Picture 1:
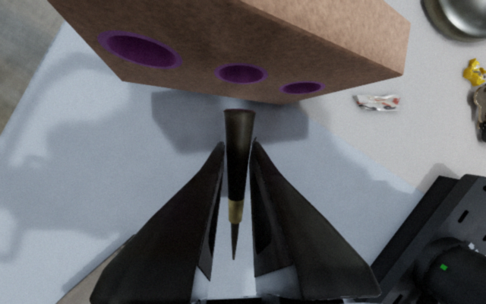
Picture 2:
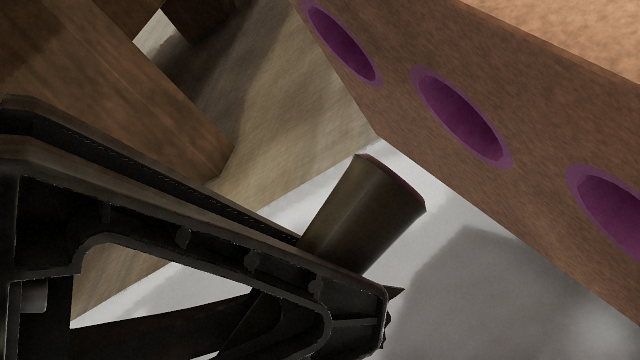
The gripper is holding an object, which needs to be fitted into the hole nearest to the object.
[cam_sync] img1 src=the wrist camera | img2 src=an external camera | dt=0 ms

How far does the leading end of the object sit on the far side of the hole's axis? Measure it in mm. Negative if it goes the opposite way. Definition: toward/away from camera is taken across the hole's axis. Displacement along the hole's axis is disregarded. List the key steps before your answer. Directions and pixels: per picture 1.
Picture 1: leading end at (240,108), hole at (241,75)
Picture 2: leading end at (396,174), hole at (459,118)
Let g be the gap along the axis, d the offset away from picture 1's camera, and s the offset to the right in picture 1
s ≈ 0.1 mm
In picture 1 it looks 16.3 mm out along the axis: 0.94 g + 0.34 d = 16.3
In picture 2 it looks -0.5 mm across the axis (down is positive): 0.91 d + 0.41 s = -0.5
Solving: g = 17.6 mm, d = -0.6 mm
Final answer: -0.6

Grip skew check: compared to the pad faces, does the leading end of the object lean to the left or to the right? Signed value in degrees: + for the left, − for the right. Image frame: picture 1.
2

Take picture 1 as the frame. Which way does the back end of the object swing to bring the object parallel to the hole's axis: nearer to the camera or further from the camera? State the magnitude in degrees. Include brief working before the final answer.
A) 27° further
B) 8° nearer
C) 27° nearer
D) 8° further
If it were straight, the object would be seen about 81° from end-on
It's seen about 89° from end-on
Its back end leans 89 - 81 = 8° further from the camera, so its leading end points nearer to the camera
Final answer: B
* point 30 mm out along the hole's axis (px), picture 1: (239,131)
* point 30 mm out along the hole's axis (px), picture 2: (354,218)
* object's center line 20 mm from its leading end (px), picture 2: (334,251)
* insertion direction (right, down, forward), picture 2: [0.72, -0.68, 0.09]
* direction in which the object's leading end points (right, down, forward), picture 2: [0.63, -0.77, 0.04]
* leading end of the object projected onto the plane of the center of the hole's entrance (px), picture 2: (458,116)
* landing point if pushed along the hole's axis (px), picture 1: (241,74)
